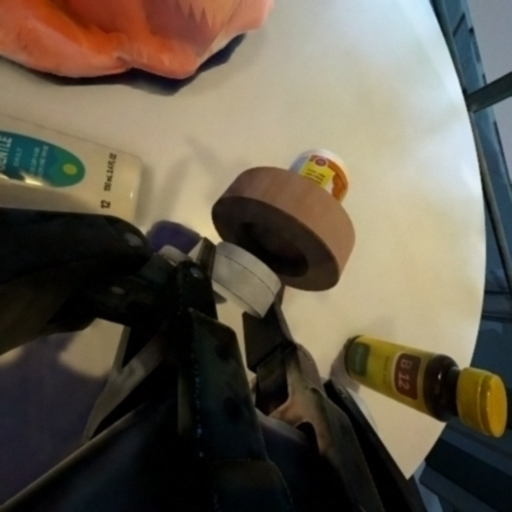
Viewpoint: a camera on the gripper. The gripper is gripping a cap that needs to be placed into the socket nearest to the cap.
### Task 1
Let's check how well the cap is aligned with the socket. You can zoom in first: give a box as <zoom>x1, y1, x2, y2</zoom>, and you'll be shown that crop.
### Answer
<zoom>170, 130, 350, 310</zoom>
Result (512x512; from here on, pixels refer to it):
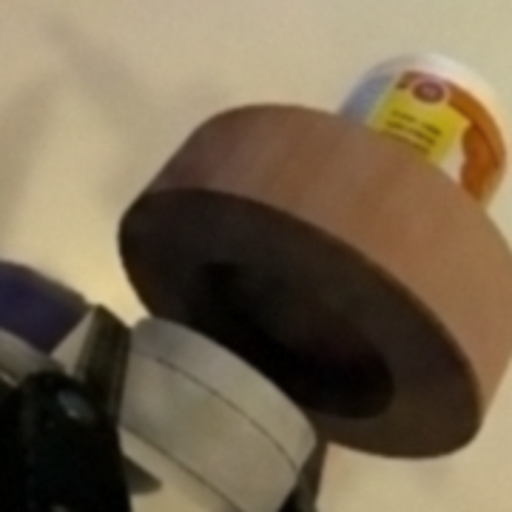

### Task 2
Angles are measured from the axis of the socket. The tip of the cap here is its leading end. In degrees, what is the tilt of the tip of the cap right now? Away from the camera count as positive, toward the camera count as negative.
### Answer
-4°

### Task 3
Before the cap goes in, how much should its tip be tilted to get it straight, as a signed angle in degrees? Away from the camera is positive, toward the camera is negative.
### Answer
+4°

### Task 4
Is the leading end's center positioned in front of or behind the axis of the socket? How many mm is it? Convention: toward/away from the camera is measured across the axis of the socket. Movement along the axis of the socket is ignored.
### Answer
Behind, 2.7 mm

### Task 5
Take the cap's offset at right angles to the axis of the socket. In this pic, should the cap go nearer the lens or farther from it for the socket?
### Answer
Nearer

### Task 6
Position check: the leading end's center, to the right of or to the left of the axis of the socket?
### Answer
Left

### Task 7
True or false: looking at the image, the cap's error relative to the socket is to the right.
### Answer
False
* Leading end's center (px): (223, 387)
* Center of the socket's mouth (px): (282, 347)
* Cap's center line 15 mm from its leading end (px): (173, 457)
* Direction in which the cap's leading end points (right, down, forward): [0.54, -0.78, 0.31]
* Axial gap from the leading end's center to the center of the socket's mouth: 11.5 mm
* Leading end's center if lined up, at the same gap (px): (250, 398)
